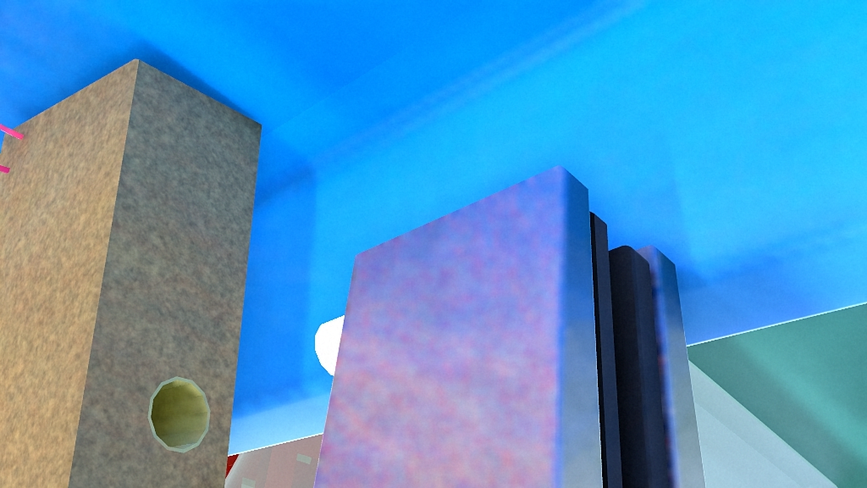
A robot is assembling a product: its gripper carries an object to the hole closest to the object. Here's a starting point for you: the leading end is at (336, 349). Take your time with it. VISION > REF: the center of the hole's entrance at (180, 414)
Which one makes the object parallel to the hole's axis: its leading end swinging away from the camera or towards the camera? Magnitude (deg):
0°
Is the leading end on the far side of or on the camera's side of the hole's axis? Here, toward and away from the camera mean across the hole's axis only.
Far side
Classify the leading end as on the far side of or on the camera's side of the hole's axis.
Far side
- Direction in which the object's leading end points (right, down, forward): [-0.76, 0.32, 0.56]
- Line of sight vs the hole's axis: 37°
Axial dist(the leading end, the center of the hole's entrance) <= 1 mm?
No
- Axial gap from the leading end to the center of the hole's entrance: 0.0233 m
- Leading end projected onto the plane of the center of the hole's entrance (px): (200, 379)
